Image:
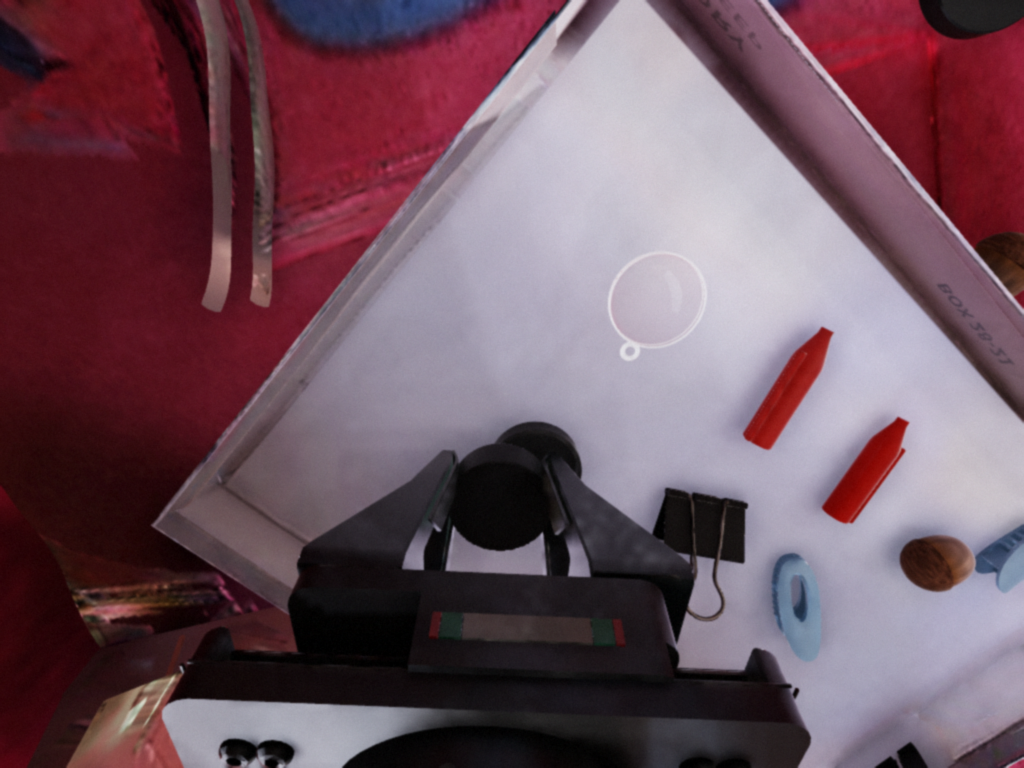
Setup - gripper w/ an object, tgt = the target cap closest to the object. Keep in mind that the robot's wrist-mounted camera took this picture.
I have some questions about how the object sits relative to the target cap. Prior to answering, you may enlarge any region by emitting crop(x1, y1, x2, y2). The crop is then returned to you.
crop(340, 320, 600, 580)
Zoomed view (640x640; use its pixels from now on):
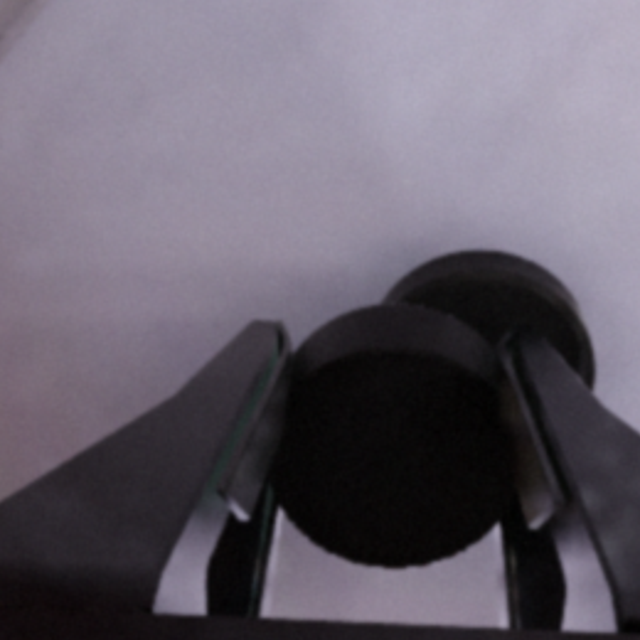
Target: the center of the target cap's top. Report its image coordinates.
(480, 376)
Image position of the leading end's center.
(395, 410)
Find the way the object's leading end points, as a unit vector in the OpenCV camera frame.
[0.00, -0.33, 0.94]
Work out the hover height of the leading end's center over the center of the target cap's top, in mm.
6.5 mm
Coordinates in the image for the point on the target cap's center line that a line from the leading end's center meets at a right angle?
(482, 400)
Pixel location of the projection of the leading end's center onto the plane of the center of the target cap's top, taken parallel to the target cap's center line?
(396, 386)
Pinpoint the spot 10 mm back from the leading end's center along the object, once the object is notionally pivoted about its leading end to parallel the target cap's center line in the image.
(395, 450)
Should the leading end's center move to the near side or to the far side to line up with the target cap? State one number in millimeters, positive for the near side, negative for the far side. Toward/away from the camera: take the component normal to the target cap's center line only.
1.0
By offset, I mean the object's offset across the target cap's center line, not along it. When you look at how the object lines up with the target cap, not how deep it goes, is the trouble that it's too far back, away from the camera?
Yes
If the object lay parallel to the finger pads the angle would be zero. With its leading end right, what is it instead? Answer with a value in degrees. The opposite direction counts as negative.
0
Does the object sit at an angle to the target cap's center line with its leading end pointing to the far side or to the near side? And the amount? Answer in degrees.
0°
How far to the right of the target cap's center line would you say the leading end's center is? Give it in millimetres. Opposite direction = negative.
-11.5
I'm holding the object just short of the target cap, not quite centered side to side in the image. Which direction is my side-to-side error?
Leftward.
